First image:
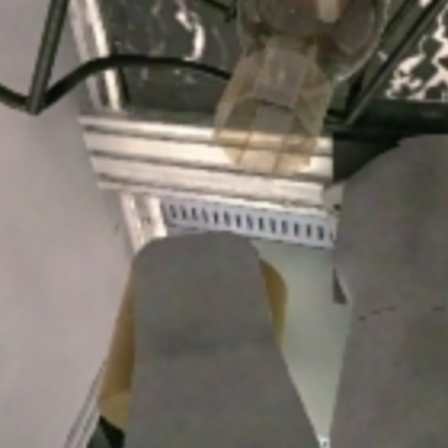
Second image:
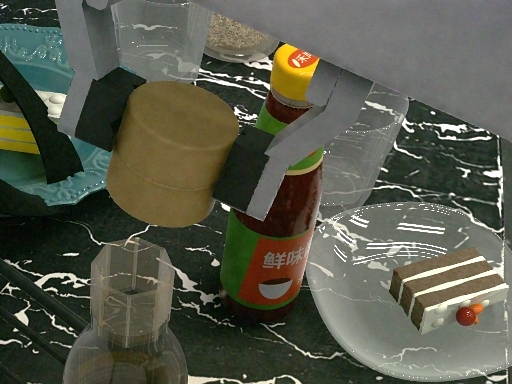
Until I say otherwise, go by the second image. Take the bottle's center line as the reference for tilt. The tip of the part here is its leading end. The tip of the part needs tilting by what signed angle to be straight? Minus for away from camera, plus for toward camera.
-5.4°
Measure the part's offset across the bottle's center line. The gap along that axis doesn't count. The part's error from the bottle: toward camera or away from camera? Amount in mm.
Toward camera, 4 mm.
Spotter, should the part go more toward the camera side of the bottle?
No
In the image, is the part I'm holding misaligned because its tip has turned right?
No
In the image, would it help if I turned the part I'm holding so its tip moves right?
Yes
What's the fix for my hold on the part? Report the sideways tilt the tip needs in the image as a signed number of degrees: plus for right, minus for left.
10.1°
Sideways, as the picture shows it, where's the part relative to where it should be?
Too far right
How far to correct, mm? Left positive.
6 mm
